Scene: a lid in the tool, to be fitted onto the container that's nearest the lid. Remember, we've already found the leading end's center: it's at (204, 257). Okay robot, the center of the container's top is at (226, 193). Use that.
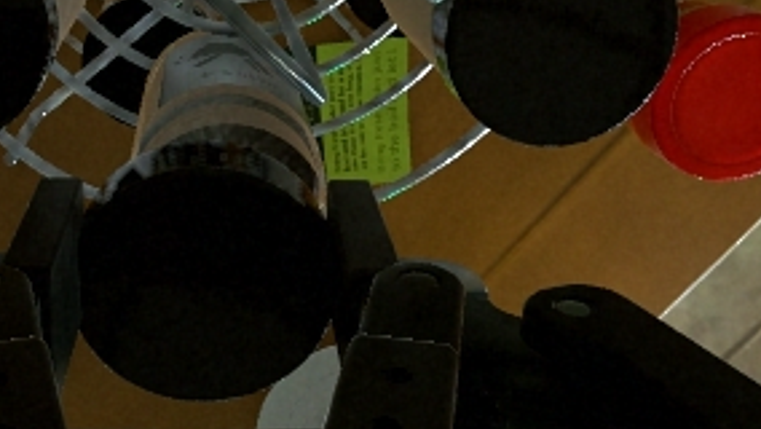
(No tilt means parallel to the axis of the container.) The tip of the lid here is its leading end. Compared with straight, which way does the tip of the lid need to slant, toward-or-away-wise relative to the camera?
Away from the camera
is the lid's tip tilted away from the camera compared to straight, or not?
no
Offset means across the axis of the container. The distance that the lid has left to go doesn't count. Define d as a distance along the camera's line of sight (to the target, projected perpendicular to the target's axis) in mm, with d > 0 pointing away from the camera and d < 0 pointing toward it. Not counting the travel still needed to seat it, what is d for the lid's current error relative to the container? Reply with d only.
-3
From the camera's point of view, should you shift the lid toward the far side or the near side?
The far side
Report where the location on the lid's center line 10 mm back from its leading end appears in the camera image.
(204, 285)
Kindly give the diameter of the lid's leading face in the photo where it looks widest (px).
254 px
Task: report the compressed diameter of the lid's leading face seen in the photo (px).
223 px
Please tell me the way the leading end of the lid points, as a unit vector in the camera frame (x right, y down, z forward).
[-0.03, -0.40, 0.91]
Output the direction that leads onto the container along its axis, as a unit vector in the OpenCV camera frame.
[-0.04, -0.34, 0.94]
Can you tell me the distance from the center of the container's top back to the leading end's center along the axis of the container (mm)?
39 mm
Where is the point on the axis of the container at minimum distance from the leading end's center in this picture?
(231, 272)
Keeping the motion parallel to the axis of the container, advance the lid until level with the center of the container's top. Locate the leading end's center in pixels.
(203, 180)
